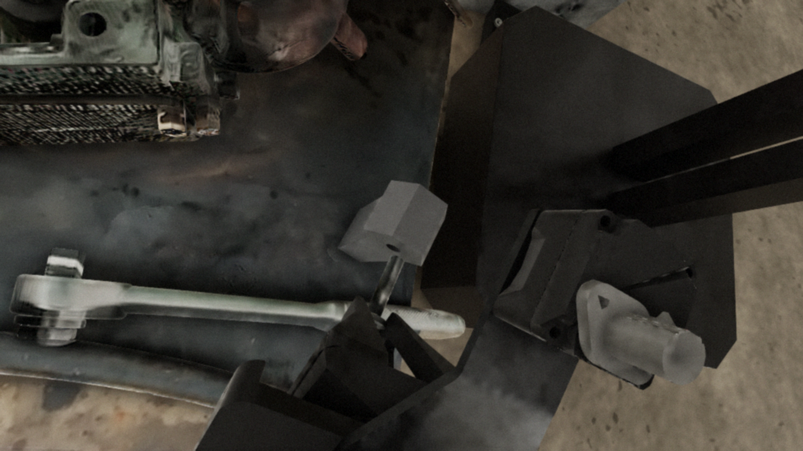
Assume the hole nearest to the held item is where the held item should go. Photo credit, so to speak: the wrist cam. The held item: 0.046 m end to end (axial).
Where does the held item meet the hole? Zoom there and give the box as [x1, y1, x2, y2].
[350, 220, 450, 320]
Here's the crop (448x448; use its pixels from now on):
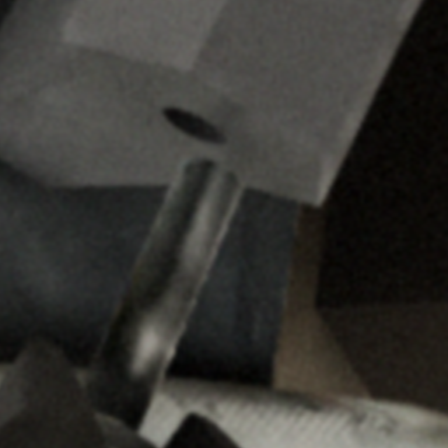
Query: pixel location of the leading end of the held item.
[214, 172]
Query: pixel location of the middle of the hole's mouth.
[194, 126]
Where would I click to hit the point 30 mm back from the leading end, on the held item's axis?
[113, 403]
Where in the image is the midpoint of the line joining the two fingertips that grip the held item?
[95, 422]
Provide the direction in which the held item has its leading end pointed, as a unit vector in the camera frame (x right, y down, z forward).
[0.37, -0.82, 0.44]
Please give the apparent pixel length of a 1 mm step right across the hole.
8.4
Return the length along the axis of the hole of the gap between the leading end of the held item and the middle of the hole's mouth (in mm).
4.0 mm
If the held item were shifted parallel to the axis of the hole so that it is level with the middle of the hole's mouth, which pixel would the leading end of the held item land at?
[229, 143]
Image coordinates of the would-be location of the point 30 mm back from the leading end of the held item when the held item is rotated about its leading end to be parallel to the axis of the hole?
[95, 402]
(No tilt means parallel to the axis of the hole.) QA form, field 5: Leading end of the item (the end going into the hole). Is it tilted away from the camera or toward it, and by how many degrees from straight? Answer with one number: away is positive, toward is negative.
7.2°
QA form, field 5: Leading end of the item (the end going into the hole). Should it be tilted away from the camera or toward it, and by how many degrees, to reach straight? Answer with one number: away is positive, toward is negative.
-7.2°
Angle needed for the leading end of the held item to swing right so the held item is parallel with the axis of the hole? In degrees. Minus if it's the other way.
3.3
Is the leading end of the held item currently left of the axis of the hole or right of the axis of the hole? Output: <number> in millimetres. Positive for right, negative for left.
4.6
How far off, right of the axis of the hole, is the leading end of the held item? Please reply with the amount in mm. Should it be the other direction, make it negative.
4.6
